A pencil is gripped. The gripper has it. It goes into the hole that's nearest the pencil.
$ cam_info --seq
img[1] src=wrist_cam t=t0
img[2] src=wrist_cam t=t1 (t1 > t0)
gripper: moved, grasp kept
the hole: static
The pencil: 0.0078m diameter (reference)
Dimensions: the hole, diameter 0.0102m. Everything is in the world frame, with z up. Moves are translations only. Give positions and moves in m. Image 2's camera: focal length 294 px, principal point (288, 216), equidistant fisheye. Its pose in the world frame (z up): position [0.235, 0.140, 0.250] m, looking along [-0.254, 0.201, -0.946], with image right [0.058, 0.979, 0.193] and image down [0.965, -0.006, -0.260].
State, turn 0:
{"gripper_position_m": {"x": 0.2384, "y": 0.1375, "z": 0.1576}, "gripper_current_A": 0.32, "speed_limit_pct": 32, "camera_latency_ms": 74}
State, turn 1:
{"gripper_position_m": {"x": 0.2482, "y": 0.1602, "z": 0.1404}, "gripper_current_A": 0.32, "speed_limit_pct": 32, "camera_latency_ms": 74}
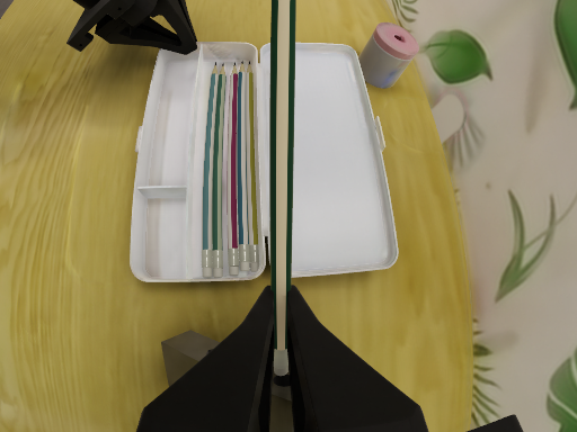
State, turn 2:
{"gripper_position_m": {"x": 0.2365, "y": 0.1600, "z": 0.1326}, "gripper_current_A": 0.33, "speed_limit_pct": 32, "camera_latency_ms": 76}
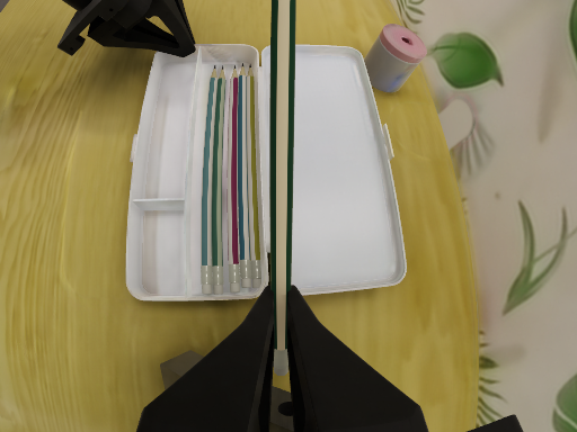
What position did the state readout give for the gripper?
{"x": 0.2365, "y": 0.1600, "z": 0.1326}
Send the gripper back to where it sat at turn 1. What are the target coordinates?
{"x": 0.2482, "y": 0.1602, "z": 0.1404}
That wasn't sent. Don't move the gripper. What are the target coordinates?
{"x": 0.2365, "y": 0.1600, "z": 0.1326}
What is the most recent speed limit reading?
32%
